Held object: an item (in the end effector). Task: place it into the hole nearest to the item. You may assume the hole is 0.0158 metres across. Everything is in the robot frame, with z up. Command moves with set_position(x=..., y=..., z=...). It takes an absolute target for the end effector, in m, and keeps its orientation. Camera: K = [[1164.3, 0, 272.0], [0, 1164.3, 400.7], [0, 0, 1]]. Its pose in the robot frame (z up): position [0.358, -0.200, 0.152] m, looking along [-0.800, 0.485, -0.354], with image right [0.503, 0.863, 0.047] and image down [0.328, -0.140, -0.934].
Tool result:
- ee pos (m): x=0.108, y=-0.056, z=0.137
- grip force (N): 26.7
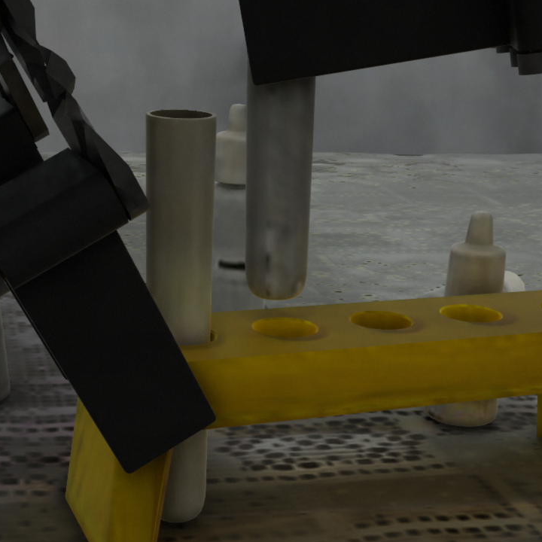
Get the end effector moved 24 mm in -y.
set_position(x=0.108, y=-0.080, z=0.137)
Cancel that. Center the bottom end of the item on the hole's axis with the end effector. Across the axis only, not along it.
set_position(x=0.115, y=-0.057, z=0.137)
